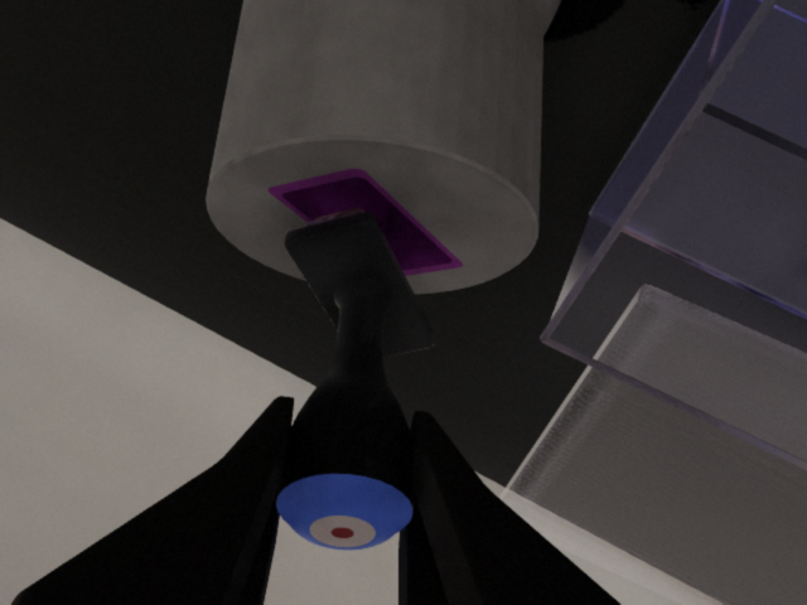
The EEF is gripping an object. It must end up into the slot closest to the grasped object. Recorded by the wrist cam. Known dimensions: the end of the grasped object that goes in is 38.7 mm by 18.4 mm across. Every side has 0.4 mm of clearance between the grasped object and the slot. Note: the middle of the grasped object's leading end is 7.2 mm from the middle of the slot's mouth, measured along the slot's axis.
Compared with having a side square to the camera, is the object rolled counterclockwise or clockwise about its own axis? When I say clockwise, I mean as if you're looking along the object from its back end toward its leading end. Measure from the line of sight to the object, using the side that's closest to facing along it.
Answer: counterclockwise
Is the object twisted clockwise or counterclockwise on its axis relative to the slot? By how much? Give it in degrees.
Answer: clockwise, 8.1 degrees
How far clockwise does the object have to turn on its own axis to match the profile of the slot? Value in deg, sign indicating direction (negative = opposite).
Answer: -8.1
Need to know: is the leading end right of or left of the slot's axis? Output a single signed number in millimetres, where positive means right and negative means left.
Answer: 0
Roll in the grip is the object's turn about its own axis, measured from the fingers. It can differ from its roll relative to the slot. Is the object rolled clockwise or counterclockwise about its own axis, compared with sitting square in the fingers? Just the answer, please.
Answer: counterclockwise
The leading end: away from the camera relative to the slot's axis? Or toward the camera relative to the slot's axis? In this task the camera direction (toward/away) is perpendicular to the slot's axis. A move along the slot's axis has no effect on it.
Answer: away
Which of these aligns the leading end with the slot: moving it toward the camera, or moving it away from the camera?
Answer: toward
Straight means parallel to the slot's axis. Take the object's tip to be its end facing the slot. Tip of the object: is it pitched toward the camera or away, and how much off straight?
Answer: Away, 20.0°
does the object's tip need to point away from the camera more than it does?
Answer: no
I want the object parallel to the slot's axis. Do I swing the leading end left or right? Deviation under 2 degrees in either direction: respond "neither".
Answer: neither
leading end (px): x=366, y=268
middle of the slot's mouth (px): x=372, y=230
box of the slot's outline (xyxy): [278, 175, 455, 274]
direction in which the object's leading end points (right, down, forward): [0.04, -0.74, 0.67]
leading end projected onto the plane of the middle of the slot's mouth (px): x=369, y=237
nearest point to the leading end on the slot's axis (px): x=368, y=261
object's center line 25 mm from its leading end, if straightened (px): x=353, y=382
